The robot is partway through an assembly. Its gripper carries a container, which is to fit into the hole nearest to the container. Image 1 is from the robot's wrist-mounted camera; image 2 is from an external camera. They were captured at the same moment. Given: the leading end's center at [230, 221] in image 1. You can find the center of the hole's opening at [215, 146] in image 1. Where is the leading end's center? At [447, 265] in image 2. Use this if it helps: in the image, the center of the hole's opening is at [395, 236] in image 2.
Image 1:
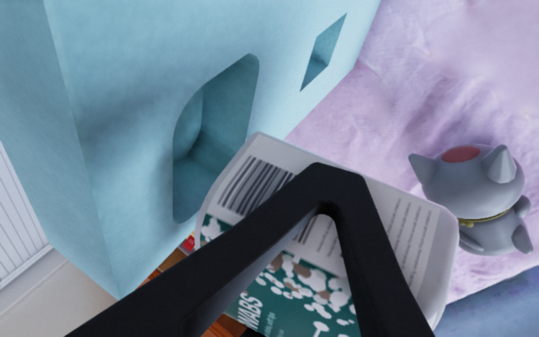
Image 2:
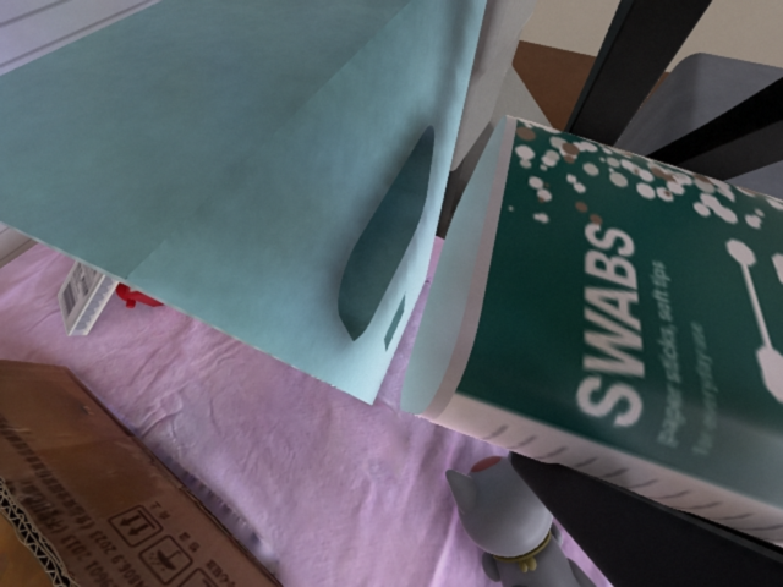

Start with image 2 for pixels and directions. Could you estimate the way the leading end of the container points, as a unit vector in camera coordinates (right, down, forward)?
[-0.94, -0.33, 0.03]
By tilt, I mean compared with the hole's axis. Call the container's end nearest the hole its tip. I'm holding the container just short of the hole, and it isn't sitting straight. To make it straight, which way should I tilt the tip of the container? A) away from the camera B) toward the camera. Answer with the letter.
A
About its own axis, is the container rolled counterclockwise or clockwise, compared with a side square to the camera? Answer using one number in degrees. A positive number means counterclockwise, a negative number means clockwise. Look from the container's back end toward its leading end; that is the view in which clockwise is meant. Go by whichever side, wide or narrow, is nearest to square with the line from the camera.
-33
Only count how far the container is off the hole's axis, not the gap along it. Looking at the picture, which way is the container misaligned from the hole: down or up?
Down
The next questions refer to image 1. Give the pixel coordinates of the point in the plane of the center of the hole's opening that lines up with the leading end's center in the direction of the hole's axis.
[188, 192]
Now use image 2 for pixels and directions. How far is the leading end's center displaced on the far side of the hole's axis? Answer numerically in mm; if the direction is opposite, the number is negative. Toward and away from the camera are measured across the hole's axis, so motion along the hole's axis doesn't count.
-17.9
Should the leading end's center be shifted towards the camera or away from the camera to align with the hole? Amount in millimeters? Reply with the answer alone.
away, 17.9 mm
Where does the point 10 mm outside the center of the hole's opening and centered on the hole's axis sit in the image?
[426, 247]
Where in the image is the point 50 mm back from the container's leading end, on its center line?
[666, 339]
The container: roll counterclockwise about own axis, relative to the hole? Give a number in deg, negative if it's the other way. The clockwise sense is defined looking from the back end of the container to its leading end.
1
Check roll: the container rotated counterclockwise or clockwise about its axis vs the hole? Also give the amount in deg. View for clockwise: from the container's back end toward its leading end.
counterclockwise, 1°
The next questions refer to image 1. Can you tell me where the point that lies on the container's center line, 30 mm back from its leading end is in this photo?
[313, 261]
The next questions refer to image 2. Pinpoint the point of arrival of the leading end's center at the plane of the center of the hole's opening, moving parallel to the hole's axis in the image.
[374, 240]
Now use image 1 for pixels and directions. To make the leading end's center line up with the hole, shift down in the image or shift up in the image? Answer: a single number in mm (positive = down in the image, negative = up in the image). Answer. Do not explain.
-17.7
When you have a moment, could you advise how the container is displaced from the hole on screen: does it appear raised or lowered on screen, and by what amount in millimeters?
Lowered, 17.7 mm
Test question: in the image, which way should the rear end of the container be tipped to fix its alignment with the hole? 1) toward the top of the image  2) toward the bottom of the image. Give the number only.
2
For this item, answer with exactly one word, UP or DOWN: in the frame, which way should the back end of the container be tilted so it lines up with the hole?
DOWN
